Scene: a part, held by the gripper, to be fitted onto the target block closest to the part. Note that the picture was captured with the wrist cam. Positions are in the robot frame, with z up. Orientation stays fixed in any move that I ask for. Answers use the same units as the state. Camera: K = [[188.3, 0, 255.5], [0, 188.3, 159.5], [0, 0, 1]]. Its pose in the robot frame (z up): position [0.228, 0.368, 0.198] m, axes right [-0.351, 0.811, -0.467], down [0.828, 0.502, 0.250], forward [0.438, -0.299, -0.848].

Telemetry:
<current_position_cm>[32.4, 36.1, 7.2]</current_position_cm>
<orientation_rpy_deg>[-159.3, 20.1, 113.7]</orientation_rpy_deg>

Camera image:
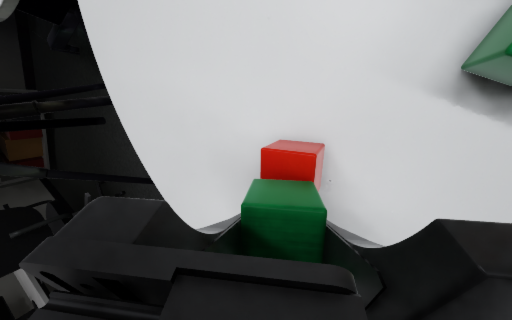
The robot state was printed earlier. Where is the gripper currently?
[32.4, 36.1, 7.2]
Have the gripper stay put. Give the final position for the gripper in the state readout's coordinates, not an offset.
[32.4, 36.1, 7.2]
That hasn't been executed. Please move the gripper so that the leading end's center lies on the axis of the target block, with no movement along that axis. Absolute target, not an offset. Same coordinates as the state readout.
[30.5, 35.0, 7.2]
